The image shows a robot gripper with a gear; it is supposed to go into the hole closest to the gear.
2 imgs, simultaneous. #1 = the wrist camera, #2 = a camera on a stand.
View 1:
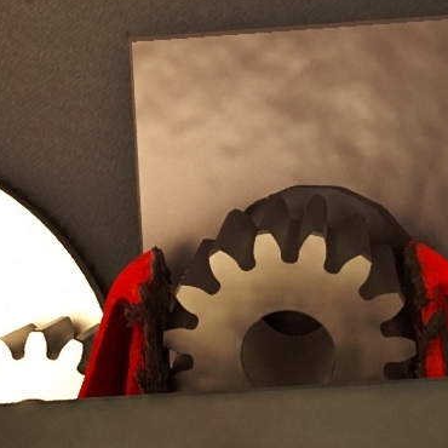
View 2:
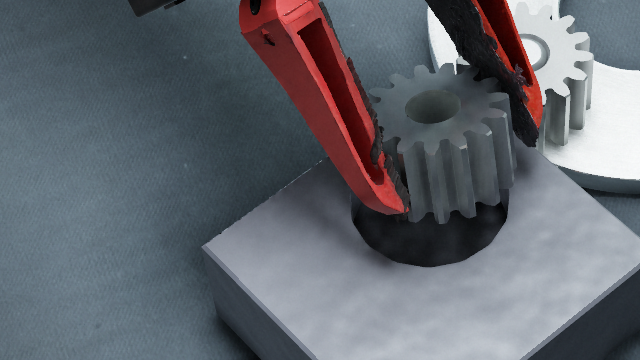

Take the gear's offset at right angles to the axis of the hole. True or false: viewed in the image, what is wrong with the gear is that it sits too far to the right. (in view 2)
True
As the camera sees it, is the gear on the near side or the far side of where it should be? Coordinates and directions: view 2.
the far side
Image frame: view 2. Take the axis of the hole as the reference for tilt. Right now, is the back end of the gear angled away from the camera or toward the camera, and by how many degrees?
Away from the camera, 15.8 degrees
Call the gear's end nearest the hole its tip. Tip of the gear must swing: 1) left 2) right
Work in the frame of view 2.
1
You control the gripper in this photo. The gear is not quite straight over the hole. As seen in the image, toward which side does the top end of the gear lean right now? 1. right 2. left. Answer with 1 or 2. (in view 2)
2
